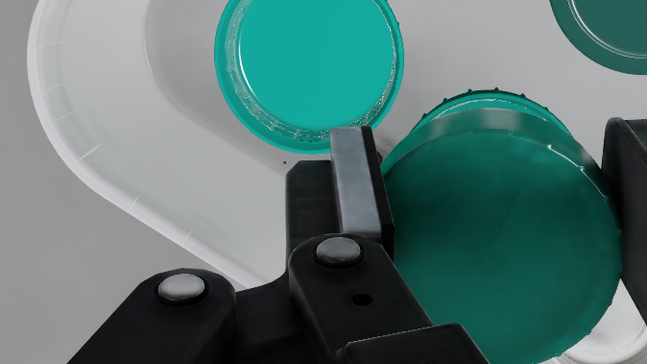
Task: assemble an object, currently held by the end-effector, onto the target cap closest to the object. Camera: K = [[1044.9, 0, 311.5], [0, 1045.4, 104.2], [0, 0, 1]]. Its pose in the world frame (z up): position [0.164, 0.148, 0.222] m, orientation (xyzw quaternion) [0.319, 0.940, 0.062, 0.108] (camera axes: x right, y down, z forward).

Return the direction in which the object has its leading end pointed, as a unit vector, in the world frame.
[-0.05, -0.07, -1.00]

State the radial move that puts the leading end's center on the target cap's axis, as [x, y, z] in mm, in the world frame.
[3.9, 5.0, 0.0]

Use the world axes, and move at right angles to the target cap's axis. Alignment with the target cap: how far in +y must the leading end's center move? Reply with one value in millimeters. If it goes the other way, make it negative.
5.0

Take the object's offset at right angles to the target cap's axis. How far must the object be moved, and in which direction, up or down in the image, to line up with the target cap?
6.3 mm down

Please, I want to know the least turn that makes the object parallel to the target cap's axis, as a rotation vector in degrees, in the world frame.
[4, -3, 0]

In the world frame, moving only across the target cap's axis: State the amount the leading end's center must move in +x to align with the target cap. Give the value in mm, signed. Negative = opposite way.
3.9

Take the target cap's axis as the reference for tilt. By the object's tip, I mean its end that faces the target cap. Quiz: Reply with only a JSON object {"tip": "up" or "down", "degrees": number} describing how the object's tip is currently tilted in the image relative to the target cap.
{"tip": "up", "degrees": 5}

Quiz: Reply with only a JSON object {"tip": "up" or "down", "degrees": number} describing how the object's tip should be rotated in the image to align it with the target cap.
{"tip": "down", "degrees": 5}
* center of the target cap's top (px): (487, 187)
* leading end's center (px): (488, 229)
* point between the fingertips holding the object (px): (482, 180)
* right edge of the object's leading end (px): (619, 235)
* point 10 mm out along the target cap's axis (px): (487, 200)
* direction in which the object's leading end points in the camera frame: [0.16, -0.27, 0.95]
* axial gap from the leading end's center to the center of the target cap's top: 49.8 mm
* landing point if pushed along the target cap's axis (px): (488, 158)
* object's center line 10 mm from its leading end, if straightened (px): (488, 249)
